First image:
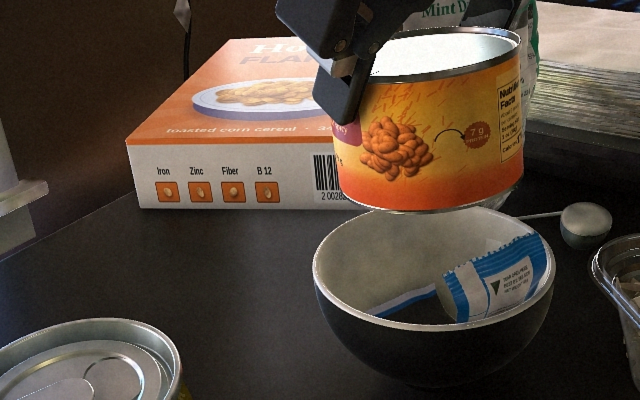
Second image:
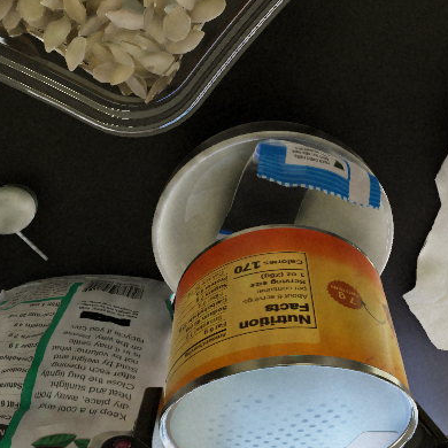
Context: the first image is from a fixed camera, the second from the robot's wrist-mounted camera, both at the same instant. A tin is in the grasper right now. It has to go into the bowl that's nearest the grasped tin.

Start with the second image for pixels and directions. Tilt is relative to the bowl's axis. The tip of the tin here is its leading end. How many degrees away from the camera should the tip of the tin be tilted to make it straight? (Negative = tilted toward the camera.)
5°
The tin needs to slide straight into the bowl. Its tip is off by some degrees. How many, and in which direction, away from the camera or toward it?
5 degrees, toward the camera.
